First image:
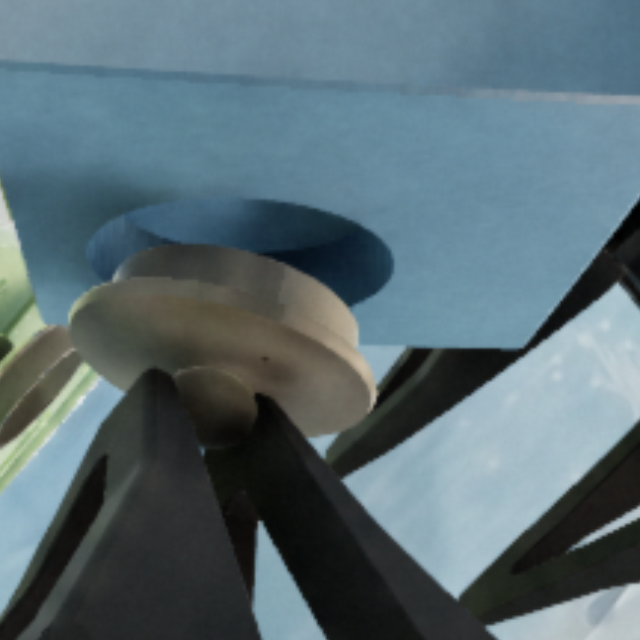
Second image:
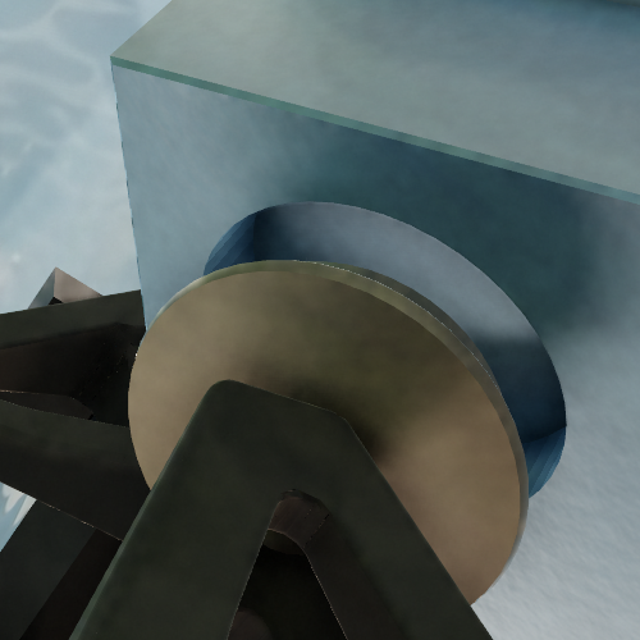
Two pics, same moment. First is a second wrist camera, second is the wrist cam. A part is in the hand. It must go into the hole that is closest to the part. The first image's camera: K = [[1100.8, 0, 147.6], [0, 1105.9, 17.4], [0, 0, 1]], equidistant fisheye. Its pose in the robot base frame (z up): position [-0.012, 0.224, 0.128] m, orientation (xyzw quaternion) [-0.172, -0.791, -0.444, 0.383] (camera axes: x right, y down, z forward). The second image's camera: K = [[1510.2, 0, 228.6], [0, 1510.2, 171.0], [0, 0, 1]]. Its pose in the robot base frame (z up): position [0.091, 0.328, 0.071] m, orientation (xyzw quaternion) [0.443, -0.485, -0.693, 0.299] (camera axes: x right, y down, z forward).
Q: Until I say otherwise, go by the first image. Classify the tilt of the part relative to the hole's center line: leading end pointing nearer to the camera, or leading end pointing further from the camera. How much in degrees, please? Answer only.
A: 6 degrees further
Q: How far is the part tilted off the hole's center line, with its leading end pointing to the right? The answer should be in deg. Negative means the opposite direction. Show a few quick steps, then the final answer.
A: Leading end at [236, 309]
20 mm back along its center line: [199, 434]
If it were straight, that would be at [227, 443]
The difference has a component of 29.3 px to the left
At about 7.34 px/mm, that's 29.3 / 7.34 = 4.0 mm
Its back end leans asin(4.0 / 20) = 12° that way, so its leading end points to the right
Final answer: +12
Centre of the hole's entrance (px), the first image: [240, 267]
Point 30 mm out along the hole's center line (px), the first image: [228, 466]
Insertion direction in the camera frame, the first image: [0.09, -0.80, 0.59]
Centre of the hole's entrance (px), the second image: [373, 368]
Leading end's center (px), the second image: [349, 407]
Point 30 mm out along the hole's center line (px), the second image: [242, 558]
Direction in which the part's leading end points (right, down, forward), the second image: [0.42, -0.39, 0.82]
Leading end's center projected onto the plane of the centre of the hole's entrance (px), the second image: [376, 368]
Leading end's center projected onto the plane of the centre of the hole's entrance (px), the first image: [238, 266]
